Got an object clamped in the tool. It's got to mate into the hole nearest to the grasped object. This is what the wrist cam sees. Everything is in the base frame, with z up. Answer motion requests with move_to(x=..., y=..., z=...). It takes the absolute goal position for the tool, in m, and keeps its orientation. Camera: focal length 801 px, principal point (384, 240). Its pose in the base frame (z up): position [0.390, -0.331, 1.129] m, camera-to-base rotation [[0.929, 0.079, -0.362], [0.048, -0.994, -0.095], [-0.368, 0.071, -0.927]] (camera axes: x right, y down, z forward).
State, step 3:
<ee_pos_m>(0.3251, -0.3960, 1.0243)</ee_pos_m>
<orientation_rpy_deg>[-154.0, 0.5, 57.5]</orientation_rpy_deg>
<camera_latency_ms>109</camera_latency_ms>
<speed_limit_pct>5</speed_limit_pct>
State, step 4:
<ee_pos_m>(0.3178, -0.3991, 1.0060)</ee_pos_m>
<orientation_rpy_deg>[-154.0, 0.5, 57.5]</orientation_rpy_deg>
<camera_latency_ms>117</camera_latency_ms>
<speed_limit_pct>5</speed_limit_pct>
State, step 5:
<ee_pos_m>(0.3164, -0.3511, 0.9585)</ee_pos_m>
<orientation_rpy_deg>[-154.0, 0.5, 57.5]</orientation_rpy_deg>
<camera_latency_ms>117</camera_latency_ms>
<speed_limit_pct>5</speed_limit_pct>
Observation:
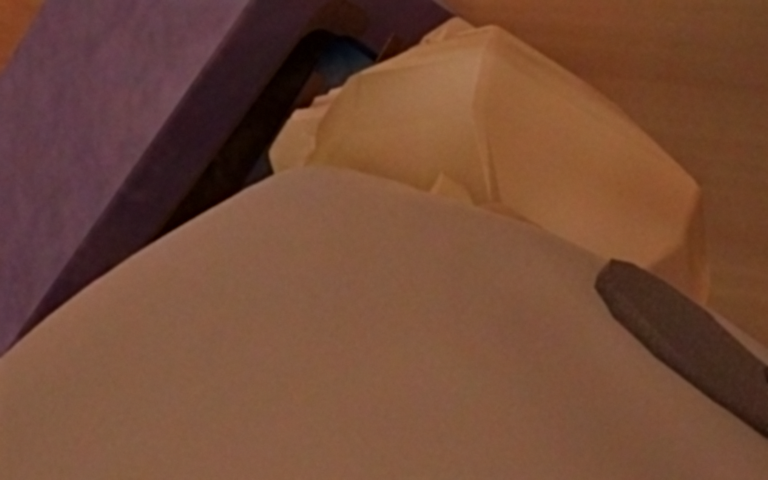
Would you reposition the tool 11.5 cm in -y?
move_to(x=0.3164, y=-0.4661, z=0.9585)
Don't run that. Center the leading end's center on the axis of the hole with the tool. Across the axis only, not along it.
move_to(x=0.3125, y=-0.3559, z=0.9527)
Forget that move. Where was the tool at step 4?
(0.3178, -0.3991, 1.0060)
